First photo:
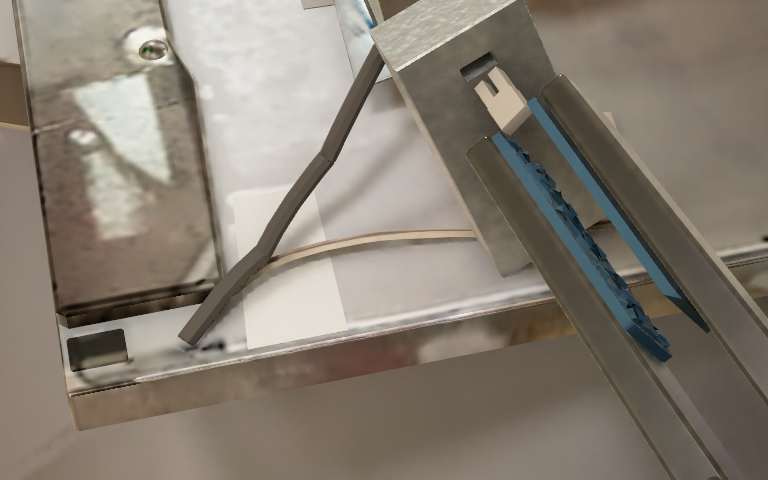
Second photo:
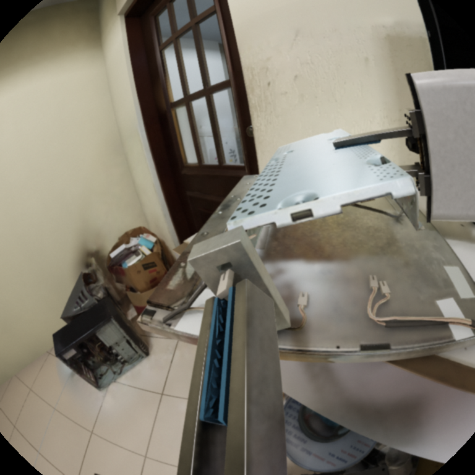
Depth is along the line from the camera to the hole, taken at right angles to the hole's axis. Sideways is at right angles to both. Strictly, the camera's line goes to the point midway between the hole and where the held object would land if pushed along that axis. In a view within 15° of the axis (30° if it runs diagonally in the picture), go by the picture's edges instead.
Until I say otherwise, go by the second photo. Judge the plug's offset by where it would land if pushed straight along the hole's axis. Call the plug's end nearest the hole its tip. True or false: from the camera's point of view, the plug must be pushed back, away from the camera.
False
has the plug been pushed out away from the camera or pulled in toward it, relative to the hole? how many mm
pushed out away from the camera, 2 mm
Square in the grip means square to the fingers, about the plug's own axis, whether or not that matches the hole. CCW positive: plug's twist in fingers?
+8°
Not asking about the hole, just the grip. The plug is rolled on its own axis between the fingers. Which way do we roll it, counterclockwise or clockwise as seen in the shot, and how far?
Clockwise, 8°
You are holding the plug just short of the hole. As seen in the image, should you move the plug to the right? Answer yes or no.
No
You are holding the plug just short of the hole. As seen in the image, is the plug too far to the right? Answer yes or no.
Yes
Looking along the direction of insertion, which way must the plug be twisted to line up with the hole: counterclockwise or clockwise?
clockwise
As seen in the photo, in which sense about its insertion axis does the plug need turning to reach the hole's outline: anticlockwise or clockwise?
clockwise
